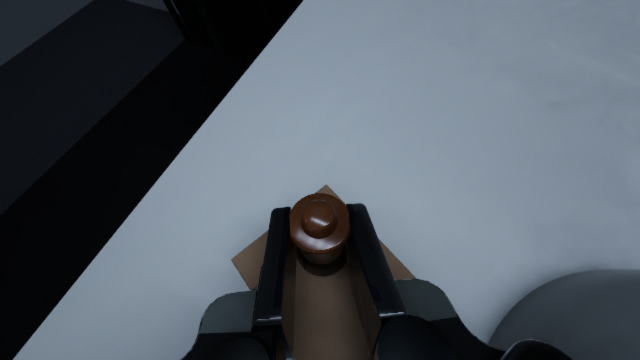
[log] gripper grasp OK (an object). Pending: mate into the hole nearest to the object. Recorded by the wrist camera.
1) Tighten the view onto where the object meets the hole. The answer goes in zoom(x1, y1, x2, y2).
zoom(270, 200, 380, 310)
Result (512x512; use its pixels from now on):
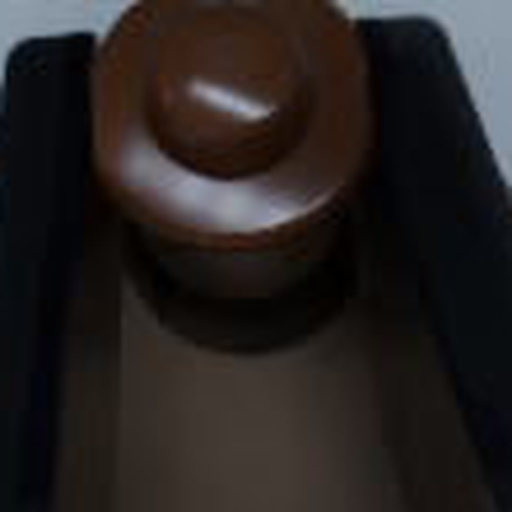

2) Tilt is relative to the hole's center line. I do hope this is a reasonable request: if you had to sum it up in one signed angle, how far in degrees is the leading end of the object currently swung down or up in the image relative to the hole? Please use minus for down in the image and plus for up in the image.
-3°

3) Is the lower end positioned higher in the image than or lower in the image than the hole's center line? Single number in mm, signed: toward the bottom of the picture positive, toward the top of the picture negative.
-2
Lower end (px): (239, 195)
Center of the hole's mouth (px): (244, 223)
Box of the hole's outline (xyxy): [121, 101, 370, 356]
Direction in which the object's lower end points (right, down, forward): [0.03, 0.49, 0.87]
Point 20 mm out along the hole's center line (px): (230, 167)

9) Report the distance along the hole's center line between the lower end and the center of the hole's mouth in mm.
Can't tell exactly when looking along the axis: roughly 0 to 9 mm. A look from the side would help.
